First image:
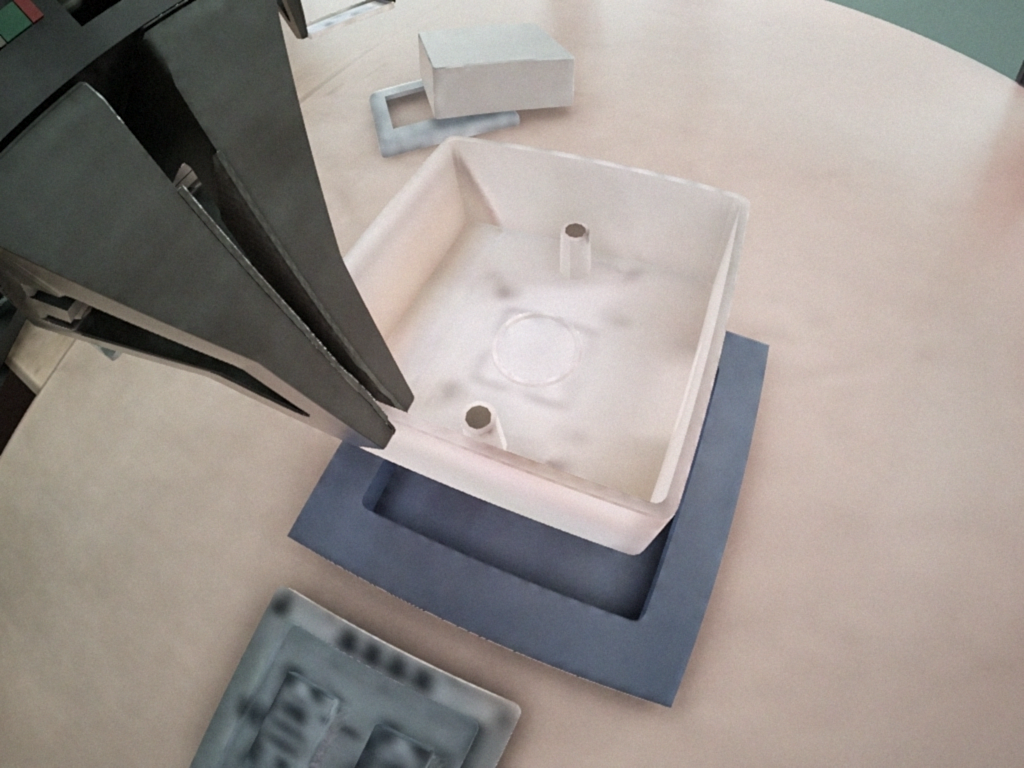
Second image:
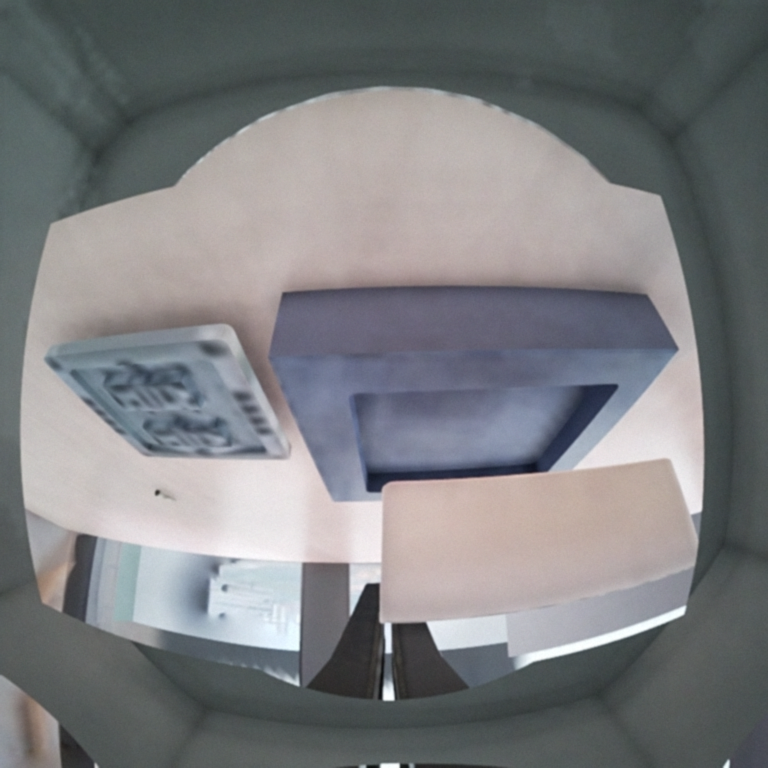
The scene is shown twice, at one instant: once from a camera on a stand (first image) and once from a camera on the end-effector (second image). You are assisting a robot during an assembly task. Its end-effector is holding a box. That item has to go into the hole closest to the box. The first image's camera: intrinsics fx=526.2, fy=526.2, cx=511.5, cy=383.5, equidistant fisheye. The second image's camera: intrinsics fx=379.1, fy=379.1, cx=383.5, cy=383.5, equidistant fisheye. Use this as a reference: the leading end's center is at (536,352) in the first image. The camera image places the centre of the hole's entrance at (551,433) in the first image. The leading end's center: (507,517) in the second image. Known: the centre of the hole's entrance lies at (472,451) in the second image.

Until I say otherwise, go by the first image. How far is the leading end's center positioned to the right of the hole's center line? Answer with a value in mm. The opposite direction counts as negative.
-3.1
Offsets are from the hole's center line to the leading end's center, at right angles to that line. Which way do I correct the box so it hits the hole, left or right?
right
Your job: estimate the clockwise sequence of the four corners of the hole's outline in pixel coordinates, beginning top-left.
(483,291), (720,364), (641,623), (358,505)
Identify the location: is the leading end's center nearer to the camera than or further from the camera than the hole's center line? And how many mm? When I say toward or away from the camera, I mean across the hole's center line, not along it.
Further, 9.6 mm
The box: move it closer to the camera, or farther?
Closer
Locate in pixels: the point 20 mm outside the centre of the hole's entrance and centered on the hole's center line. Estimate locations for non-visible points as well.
(550,400)
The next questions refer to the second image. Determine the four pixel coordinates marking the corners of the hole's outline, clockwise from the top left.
(347,393), (621,383), (538,481), (366,492)
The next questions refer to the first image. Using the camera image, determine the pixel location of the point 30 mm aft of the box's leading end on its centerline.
(529,274)
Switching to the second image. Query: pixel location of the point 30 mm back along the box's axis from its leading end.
(517,602)
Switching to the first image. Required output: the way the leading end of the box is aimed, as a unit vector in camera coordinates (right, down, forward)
[0.09, 0.51, 0.85]
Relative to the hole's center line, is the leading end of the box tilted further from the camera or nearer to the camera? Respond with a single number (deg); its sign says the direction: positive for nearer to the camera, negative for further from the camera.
0
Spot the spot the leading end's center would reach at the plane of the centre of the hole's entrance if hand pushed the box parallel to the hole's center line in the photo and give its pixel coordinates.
(540,405)
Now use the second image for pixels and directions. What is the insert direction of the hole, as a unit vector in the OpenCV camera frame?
[-0.03, -0.82, 0.57]
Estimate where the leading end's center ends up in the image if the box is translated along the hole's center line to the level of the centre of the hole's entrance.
(495,443)
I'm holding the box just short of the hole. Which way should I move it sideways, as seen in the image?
Left.
